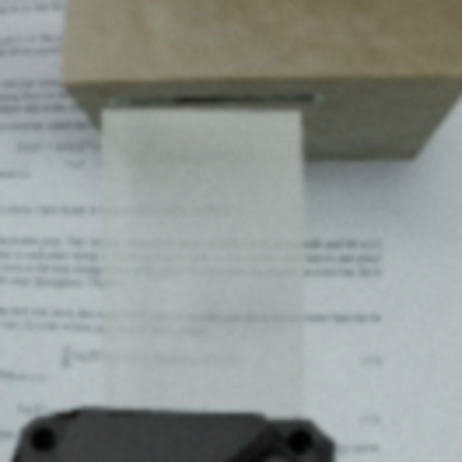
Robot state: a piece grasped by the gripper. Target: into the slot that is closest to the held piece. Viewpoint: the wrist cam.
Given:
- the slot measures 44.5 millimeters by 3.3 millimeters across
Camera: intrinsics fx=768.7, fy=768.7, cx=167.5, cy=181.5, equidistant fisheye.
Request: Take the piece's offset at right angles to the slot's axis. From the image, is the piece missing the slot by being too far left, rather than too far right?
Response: Yes
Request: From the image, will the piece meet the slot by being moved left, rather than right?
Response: No
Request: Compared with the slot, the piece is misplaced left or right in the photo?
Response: Left
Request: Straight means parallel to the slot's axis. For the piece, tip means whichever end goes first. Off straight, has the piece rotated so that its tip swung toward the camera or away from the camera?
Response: Toward the camera
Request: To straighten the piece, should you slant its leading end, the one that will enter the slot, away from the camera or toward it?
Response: away
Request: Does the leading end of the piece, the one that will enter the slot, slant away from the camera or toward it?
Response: toward
